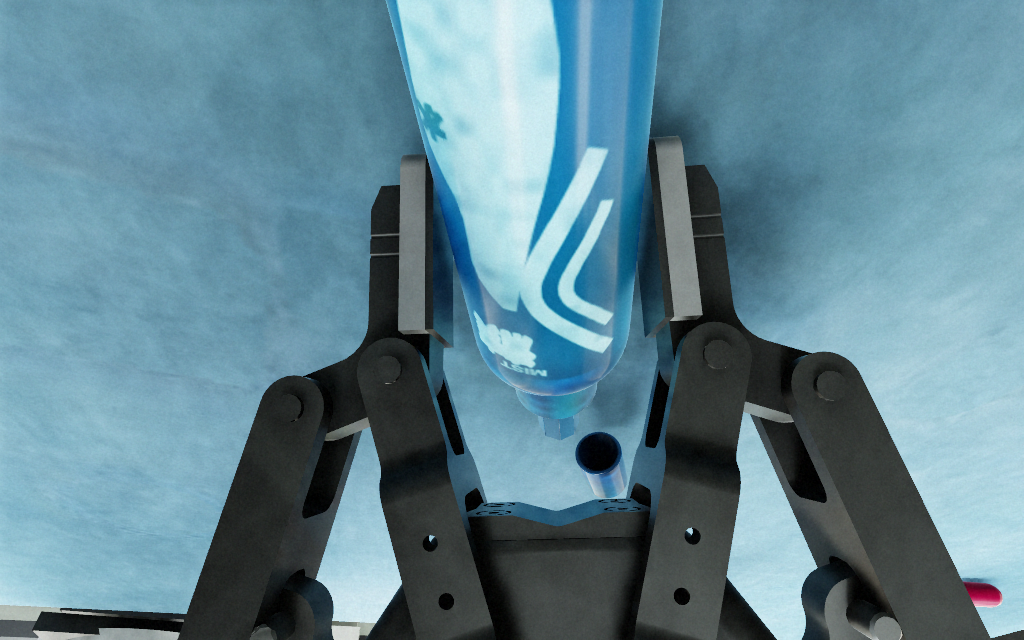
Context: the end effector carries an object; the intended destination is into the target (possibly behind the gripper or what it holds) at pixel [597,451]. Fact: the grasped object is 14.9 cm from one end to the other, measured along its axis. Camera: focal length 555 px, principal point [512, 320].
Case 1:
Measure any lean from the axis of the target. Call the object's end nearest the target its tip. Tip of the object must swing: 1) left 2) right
2

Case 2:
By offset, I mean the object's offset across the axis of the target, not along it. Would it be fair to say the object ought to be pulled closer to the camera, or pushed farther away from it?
pushed

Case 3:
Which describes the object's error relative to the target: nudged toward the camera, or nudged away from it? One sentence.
It's nudged toward the camera.

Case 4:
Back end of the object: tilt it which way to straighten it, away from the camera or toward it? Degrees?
Away from the camera, 3°

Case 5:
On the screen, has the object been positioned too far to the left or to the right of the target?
It has been positioned too far to the left.

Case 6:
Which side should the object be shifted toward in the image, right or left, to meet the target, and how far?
Right, 9.4 mm
